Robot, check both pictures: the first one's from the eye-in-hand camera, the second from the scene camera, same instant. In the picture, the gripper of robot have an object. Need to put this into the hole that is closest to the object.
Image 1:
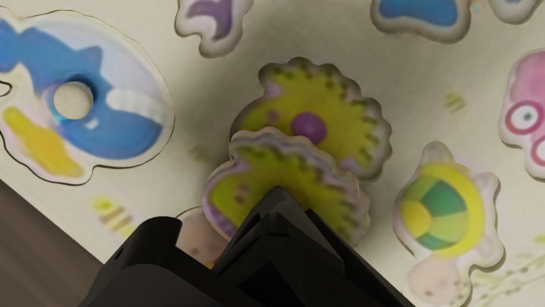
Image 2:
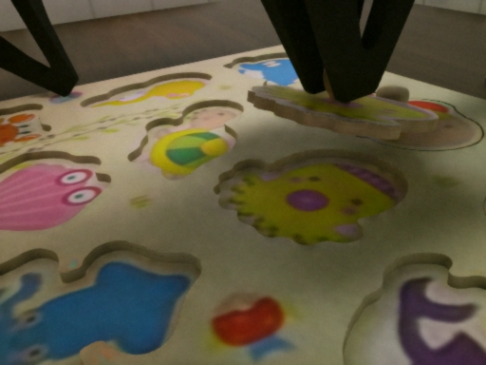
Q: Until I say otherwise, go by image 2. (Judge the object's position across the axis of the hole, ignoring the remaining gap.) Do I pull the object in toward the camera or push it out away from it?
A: Pull it in toward the camera, 13.9 mm.
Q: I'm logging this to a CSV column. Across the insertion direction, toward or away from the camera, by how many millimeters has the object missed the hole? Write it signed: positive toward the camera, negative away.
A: -13.9
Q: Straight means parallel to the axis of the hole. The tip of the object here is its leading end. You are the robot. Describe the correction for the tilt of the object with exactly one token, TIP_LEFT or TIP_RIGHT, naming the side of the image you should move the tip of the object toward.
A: TIP_RIGHT
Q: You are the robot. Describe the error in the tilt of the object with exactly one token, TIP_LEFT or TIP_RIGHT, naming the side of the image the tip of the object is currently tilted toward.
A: TIP_LEFT
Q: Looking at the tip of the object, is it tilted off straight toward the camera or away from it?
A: Toward
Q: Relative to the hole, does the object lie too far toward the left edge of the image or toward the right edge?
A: It lies too far toward the right edge.
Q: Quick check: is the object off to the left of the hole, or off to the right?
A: It's off to the right.
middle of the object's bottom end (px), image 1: (284, 198)
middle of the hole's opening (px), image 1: (309, 136)
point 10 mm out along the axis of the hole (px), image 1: (309, 148)
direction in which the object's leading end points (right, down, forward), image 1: [0.21, -0.61, 0.77]
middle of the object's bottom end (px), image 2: (339, 113)
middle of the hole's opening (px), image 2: (307, 188)
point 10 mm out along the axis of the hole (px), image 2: (306, 159)
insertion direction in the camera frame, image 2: [0.09, 0.88, 0.47]
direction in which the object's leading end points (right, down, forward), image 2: [-0.12, 0.94, 0.33]
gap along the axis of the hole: 19.2 mm
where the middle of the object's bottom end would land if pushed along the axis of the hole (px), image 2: (338, 168)
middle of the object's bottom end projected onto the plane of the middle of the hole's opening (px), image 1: (286, 172)
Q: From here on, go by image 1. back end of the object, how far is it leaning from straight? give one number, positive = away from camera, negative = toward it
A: +11.9°
